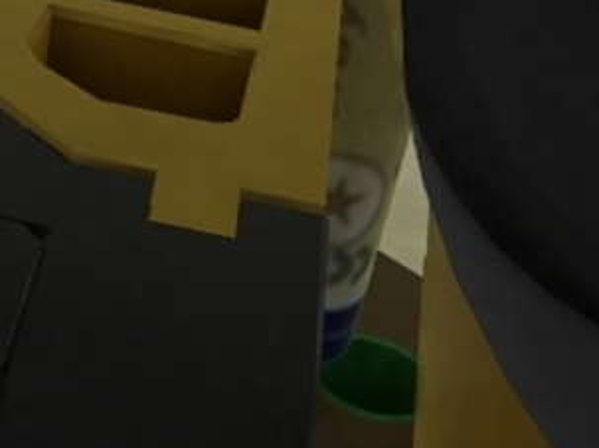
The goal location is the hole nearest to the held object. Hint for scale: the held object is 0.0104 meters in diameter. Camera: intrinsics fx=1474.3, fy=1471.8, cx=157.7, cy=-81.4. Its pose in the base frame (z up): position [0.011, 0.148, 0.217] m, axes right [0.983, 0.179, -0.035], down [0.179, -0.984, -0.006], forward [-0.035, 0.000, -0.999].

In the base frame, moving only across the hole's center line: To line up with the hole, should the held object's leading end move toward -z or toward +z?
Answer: -z
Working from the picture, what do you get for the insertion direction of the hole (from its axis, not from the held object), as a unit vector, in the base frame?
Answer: [-0.02, -0.95, -0.30]
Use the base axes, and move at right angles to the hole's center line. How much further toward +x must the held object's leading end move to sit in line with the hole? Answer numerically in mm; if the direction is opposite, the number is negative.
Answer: 8
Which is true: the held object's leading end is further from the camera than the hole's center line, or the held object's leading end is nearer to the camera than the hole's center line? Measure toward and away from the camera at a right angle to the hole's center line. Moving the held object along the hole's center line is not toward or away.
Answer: Nearer
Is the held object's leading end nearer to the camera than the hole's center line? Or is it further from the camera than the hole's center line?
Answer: Nearer
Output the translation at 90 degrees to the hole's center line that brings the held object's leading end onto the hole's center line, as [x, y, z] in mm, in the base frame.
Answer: [8.3, 0.5, -2.1]
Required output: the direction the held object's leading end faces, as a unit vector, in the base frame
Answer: [-0.01, -0.90, -0.44]
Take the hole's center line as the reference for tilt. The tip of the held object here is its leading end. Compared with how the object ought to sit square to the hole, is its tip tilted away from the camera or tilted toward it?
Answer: Away from the camera
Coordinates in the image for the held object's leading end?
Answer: (294, 335)
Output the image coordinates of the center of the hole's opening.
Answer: (371, 375)
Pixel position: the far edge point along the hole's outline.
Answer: (378, 343)
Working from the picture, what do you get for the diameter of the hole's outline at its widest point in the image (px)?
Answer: 126
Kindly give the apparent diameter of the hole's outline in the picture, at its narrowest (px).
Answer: 68
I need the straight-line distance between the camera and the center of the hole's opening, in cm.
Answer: 14.8 cm
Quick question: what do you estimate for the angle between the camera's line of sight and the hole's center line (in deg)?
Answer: 58
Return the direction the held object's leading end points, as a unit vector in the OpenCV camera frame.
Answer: [-0.16, 0.88, 0.44]
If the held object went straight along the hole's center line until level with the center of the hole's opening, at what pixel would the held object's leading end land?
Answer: (285, 370)
